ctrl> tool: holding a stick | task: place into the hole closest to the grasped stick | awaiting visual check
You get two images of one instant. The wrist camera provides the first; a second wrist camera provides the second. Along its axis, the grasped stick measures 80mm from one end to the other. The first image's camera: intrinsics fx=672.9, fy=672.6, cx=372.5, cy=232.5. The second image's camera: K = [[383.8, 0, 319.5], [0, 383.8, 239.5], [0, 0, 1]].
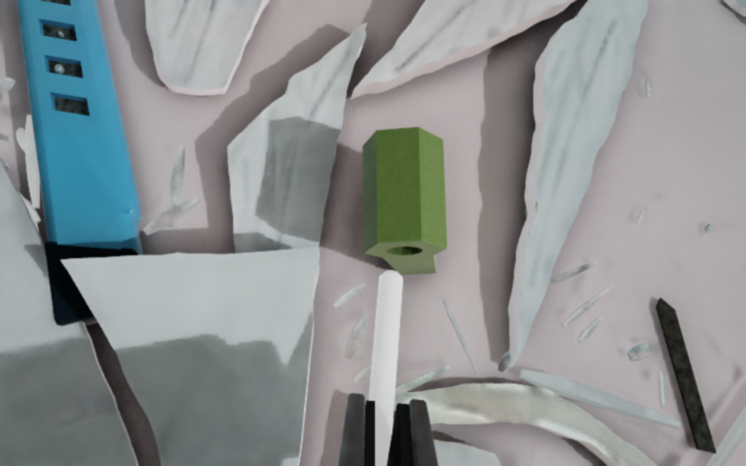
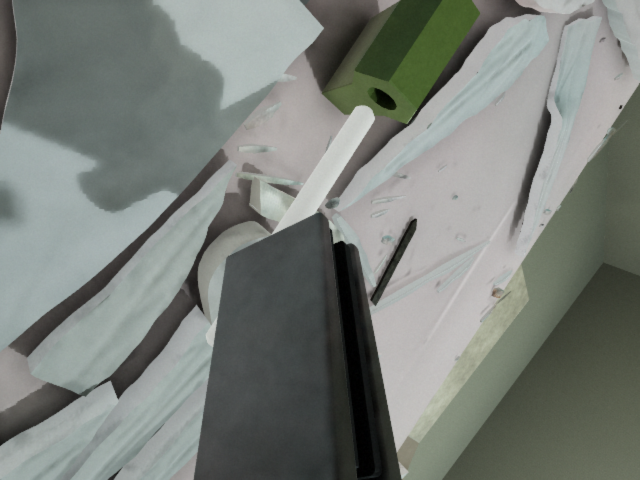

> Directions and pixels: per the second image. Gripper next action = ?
Tilt the stick's back end 10° farther from the camera, pivoting on its leading end. Shift the stick 1.7 mm right and 4.5 mm farther from the camera. Then push it straight in.
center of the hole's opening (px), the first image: x=404, y=250
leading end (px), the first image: x=391, y=272
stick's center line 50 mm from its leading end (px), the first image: x=377, y=451
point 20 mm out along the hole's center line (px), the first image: x=405, y=317
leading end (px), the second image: x=367, y=110
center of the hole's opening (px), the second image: x=381, y=98
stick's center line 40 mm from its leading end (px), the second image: x=295, y=220
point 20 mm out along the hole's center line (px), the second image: x=346, y=152
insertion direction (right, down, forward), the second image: [0.55, -0.84, 0.01]
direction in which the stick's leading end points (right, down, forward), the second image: [0.53, -0.83, 0.18]
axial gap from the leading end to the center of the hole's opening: 7.1 mm
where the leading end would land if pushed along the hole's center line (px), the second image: x=380, y=90
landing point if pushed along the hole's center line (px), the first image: x=391, y=248
